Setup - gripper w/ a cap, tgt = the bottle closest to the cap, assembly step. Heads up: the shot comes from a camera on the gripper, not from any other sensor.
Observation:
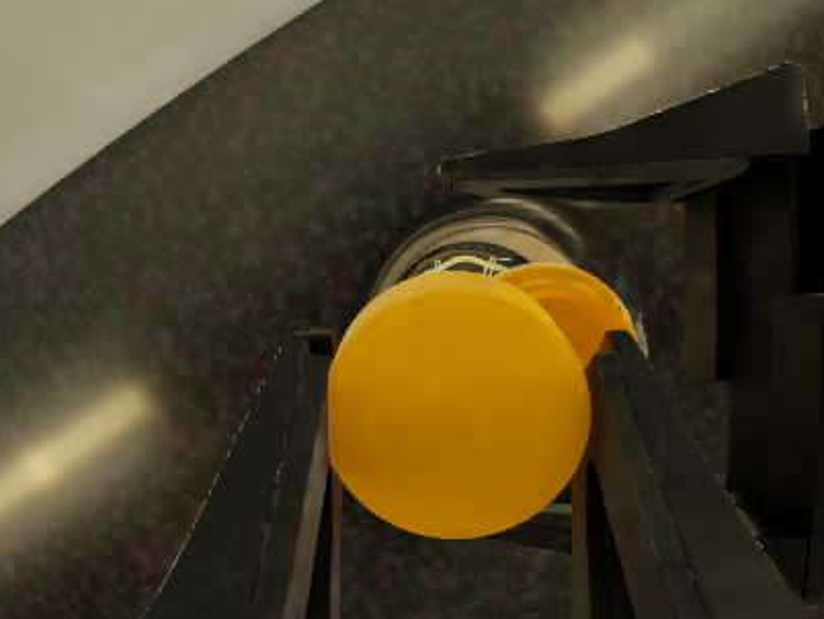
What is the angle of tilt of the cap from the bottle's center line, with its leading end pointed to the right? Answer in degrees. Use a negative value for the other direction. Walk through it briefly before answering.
Leading end at (453, 389)
10 mm back along its center line: (456, 415)
If it were straight, that would be at (456, 398)
The difference has a component of 0.1 px to the right
At about 9.37 px/mm, that's 0.1 / 9.37 = 0.0 mm
Its rear end leans asin(0.0 / 10) = 0° that way
=> 0
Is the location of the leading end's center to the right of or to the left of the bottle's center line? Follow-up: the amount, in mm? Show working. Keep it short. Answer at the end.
Leading end at (453, 389), bottle at (556, 362)
Gap along the axis ≈ 19.9 mm
Pushed straight on, it lands at (449, 377)
Its miss has a component of 107.9 px to the left
Scale that way ≈ 6.82 px/mm
Offset = 107.9 / 6.82 = 15.8 mm
=> 15.8 mm left
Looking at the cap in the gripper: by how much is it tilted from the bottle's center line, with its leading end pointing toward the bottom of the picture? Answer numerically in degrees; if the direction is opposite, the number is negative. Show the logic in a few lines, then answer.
Leading end at (453, 389)
10 mm back along its center line: (456, 415)
If it were straight, that would be at (456, 398)
The difference has a component of 16.8 px toward the bottom of the picture
At about 9.16 px/mm, that's 16.8 / 9.16 = 1.8 mm
Its rear end leans asin(1.8 / 10) = 10° that way, so its leading end points toward the top of the picture
=> -10
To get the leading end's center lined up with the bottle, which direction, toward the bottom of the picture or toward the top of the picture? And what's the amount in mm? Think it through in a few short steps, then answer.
Leading end at (453, 389), bottle at (556, 362)
Gap along the axis ≈ 19.9 mm
Pushed straight on, it lands at (449, 377)
Its miss has a component of 13.6 px toward the bottom of the picture
Scale that way ≈ 6.75 px/mm
Offset = 13.6 / 6.75 = 2.0 mm
=> 2.0 mm up
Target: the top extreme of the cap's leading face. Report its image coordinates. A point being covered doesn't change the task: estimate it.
(454, 270)
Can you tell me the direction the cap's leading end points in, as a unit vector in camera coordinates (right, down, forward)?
[-0.06, 0.02, 1.00]
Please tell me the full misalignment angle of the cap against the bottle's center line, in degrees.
11
